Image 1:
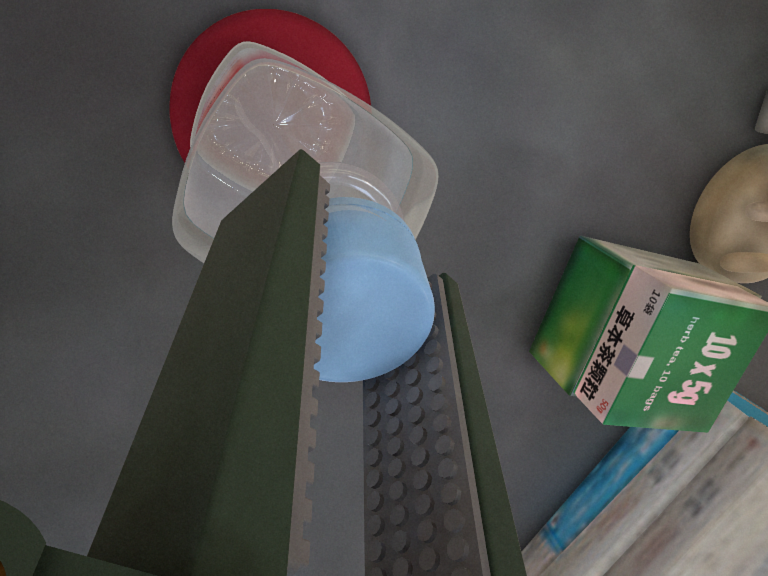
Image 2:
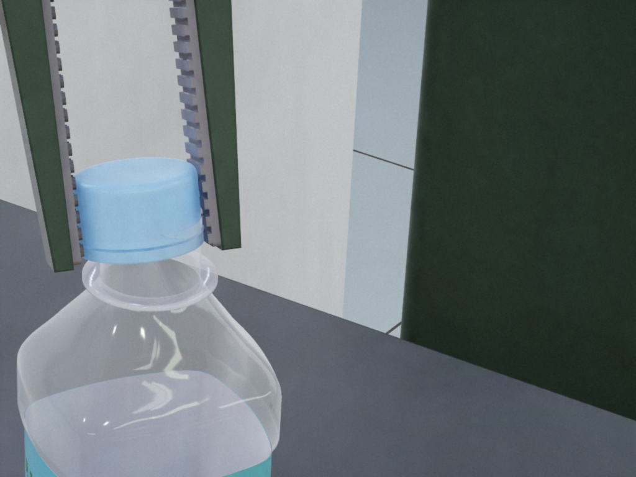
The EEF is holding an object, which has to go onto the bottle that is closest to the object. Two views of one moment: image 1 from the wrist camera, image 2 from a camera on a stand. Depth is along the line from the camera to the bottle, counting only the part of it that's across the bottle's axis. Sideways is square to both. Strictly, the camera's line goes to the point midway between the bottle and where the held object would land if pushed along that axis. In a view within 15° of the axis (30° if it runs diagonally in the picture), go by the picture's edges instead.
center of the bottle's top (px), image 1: (330, 242)
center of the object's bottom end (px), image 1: (341, 264)
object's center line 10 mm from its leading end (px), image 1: (346, 295)
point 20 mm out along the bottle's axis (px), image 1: (349, 280)
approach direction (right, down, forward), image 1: [-0.25, -0.42, 0.87]
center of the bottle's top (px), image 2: (150, 272)
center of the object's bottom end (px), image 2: (140, 245)
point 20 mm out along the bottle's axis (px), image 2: (151, 200)
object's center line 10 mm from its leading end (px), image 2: (137, 206)
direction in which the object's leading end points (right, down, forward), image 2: [0.07, 0.96, 0.28]
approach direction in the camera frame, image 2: [-0.05, 0.88, 0.46]
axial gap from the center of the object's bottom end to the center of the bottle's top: 7 mm
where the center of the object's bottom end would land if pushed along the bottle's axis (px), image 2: (140, 271)
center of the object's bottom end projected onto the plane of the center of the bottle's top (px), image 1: (335, 251)

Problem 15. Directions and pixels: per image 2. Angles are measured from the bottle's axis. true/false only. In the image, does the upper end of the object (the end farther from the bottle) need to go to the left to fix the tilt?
false

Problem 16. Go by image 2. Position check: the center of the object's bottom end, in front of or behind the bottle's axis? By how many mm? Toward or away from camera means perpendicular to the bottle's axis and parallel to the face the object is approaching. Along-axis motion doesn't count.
0 mm

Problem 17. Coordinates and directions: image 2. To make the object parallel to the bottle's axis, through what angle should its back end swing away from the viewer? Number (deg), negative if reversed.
-12

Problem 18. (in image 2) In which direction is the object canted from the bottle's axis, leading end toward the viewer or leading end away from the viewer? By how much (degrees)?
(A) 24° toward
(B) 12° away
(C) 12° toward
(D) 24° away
C

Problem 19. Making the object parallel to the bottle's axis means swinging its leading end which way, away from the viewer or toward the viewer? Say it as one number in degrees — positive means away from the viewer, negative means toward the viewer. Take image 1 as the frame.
9

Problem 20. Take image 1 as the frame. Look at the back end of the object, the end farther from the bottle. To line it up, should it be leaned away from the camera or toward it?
Toward it
